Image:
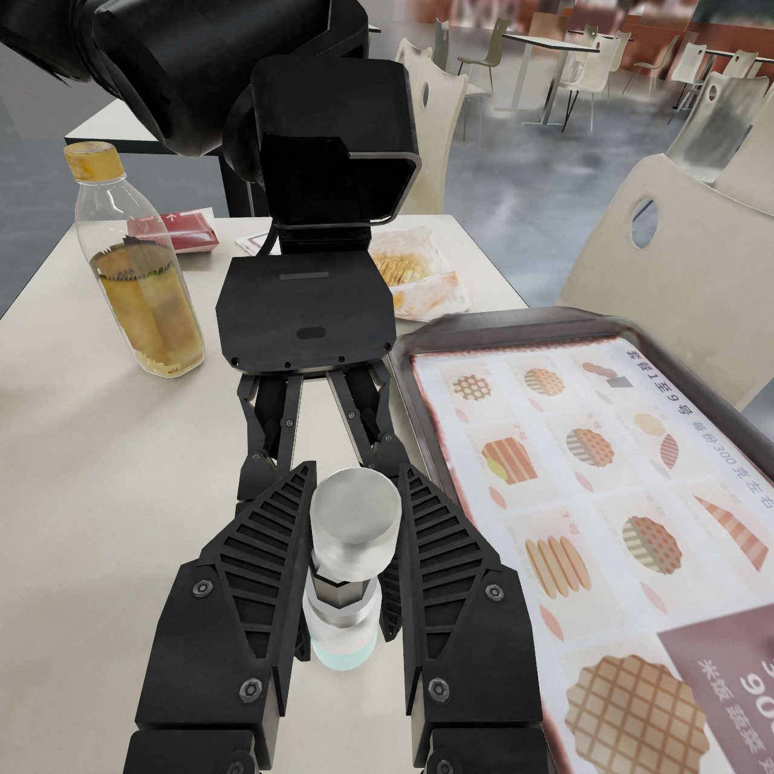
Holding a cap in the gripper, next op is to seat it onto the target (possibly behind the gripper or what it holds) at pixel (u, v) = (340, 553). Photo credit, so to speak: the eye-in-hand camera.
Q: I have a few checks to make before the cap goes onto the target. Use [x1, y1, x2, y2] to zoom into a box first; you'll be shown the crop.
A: [240, 470, 420, 650]
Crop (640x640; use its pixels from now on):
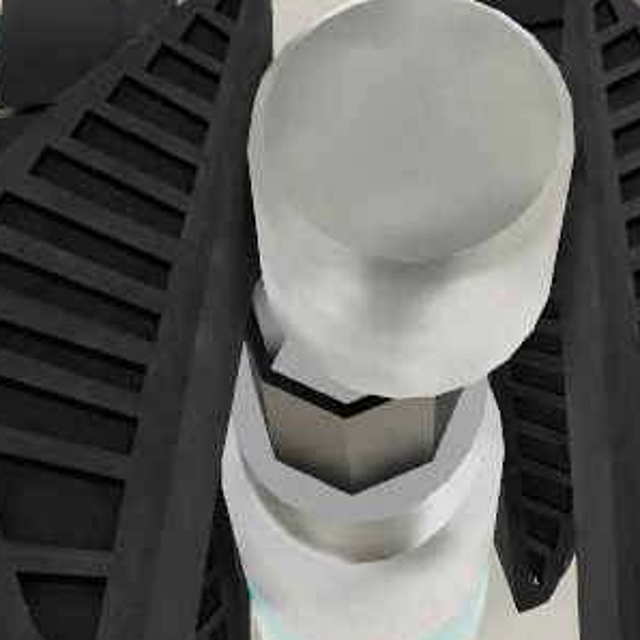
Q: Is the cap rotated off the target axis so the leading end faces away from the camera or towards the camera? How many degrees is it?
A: Towards, 1°
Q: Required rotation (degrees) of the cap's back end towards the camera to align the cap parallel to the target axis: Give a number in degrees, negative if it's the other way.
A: 1
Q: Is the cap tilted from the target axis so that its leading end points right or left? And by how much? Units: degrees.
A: Left, 1°
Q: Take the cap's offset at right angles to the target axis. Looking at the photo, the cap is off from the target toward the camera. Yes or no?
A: No
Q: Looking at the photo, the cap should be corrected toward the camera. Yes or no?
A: Yes
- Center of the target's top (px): (355, 295)
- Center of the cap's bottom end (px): (409, 248)
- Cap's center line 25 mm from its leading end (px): (413, 120)
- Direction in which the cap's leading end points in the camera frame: [-0.07, 0.73, 0.68]
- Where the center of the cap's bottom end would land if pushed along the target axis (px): (409, 280)
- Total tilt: 1°
